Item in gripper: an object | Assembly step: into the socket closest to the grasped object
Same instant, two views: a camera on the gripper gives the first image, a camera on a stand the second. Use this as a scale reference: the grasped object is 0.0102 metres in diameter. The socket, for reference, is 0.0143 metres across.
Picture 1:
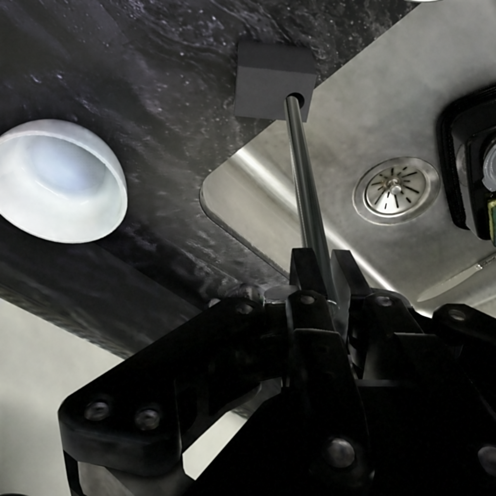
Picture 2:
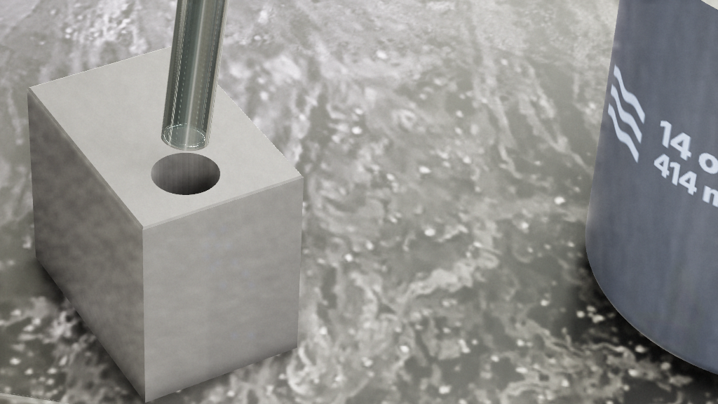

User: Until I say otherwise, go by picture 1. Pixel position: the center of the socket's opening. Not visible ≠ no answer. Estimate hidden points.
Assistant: (294, 101)
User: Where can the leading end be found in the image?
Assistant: (291, 103)
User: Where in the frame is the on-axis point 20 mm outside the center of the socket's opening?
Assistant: (296, 115)
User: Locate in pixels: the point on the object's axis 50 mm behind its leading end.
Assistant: (295, 130)
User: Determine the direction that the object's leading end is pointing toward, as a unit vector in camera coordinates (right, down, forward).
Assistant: [0.02, -0.59, 0.81]
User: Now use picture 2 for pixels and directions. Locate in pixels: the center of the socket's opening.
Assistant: (185, 173)
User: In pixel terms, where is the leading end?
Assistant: (185, 137)
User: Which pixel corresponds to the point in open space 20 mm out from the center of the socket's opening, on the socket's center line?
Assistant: (185, 94)
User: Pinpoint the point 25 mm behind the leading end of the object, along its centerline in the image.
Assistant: (199, 31)
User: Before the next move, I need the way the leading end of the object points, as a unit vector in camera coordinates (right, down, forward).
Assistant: [-0.15, 0.83, 0.53]
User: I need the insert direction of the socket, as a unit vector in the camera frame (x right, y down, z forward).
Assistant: [-0.05, 0.79, 0.62]
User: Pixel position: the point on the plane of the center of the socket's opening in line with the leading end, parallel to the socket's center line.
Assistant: (185, 162)
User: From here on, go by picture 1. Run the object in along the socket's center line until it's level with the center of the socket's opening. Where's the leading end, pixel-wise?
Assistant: (290, 99)
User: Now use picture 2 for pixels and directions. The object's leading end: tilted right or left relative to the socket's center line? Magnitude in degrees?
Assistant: Left, 6°
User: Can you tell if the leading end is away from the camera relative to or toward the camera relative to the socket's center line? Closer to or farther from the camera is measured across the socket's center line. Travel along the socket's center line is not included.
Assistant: Away
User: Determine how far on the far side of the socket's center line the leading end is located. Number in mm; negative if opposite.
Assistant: 3.8
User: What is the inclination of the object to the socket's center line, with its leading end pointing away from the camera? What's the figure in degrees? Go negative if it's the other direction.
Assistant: -5
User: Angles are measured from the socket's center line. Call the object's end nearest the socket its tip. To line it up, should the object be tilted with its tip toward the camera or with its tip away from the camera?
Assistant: Tilt it 5° with its tip away from the camera.
